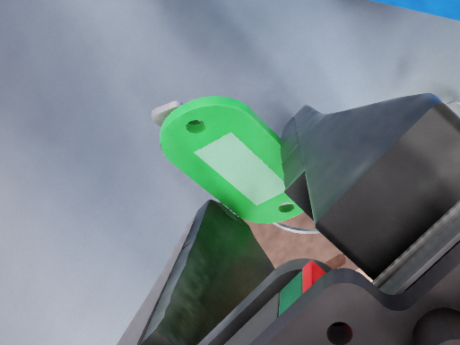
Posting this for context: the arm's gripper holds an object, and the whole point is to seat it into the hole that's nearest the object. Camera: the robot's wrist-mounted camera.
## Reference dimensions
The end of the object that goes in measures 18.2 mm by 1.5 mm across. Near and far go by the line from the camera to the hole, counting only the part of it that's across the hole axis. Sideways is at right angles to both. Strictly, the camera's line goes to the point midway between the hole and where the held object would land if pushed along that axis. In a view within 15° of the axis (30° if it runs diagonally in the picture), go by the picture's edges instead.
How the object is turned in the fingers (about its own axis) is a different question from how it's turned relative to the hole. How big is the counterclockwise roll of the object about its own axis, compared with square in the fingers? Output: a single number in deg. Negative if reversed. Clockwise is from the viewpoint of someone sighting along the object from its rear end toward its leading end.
-35
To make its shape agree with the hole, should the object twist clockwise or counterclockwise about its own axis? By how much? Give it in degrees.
24° counterclockwise
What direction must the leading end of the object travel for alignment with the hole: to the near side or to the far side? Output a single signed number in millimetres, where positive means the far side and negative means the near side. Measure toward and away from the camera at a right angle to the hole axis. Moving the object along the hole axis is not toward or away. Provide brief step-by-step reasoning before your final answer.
Leading end at (318, 231), hole at (314, 275)
Gap along the axis ≈ 14.3 mm
Pushed straight in, it lands at (342, 253)
Its miss has a component of 7.8 px to the near side
Scale that way ≈ 2.96 px/mm
Offset = 7.8 / 2.96 = 2.6 mm
So: 2.6
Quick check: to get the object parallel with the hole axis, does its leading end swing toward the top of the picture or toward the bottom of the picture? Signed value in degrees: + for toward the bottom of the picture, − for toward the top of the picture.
1
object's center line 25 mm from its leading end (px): (267, 190)
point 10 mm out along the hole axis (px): (297, 261)
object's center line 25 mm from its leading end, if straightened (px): (269, 188)
